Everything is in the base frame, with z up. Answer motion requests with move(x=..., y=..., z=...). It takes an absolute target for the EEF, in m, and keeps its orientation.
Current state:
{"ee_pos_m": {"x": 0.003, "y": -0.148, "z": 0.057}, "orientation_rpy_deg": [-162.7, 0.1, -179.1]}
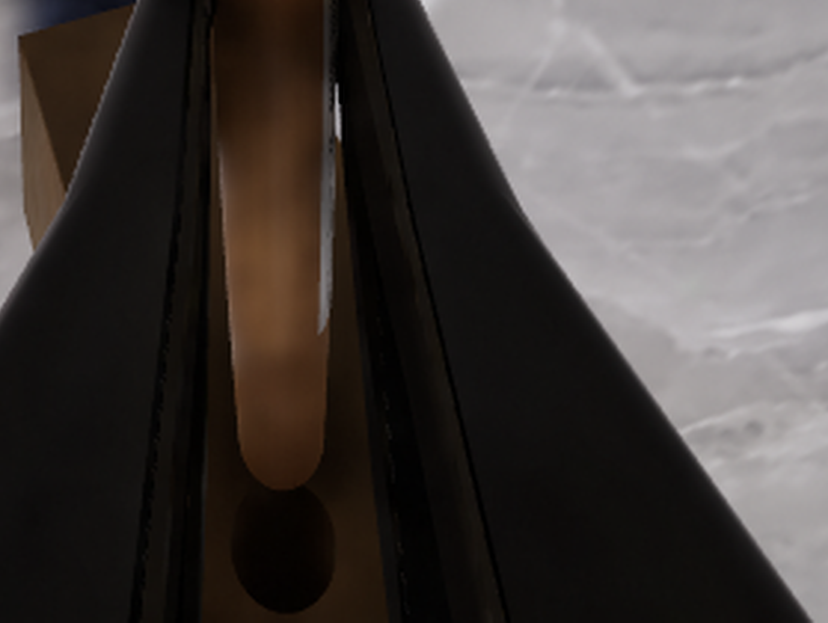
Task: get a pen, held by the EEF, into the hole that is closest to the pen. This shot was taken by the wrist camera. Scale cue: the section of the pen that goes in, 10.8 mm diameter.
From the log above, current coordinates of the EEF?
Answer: {"x": 0.003, "y": -0.148, "z": 0.057}
